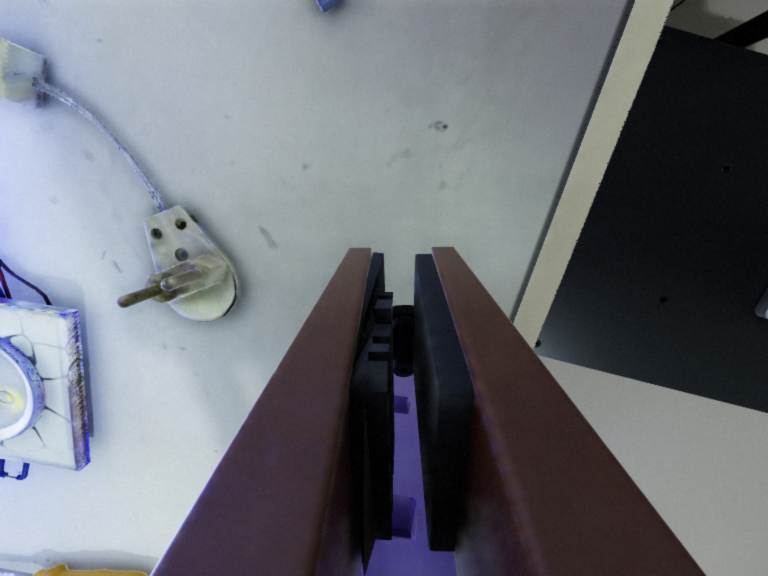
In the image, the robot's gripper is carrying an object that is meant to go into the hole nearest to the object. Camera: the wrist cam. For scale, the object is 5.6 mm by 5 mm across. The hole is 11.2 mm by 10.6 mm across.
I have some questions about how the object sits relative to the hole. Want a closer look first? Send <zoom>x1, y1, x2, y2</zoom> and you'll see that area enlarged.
<zoom>200, 196, 580, 576</zoom>
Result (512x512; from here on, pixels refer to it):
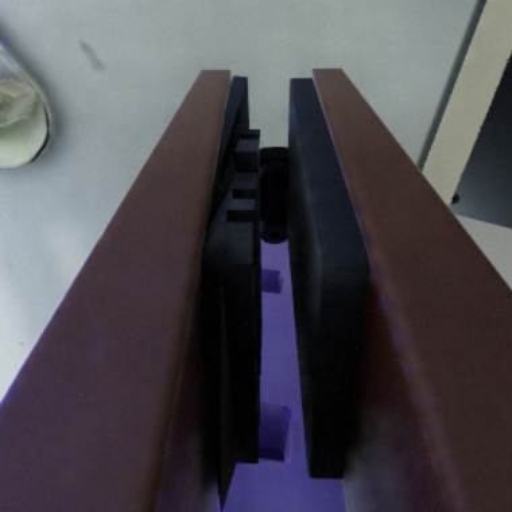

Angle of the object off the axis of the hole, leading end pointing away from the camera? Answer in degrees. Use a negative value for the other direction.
25

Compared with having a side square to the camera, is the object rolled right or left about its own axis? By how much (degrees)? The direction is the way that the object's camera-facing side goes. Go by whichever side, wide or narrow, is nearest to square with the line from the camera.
Right, 4°

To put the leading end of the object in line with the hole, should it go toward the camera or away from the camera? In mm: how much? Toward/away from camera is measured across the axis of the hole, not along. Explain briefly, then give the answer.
Leading end at (273, 232), hole at (261, 428)
Gap along the axis ≈ 34.8 mm
Pushed straight in, it lands at (249, 400)
Its miss has a component of 24.9 px away from the camera
Scale that way ≈ 4.82 px/mm
Offset = 24.9 / 4.82 = 5.2 mm
Answer: Toward, 5.2 mm

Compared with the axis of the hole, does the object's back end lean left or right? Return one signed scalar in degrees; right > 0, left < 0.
-4

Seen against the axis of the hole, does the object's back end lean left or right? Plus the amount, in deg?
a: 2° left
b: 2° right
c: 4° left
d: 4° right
c

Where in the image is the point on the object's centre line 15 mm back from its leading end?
(275, 167)

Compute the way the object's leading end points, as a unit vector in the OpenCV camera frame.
[0.02, 0.78, 0.62]

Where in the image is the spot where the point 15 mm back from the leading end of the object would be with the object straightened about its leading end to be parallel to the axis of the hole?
(286, 147)
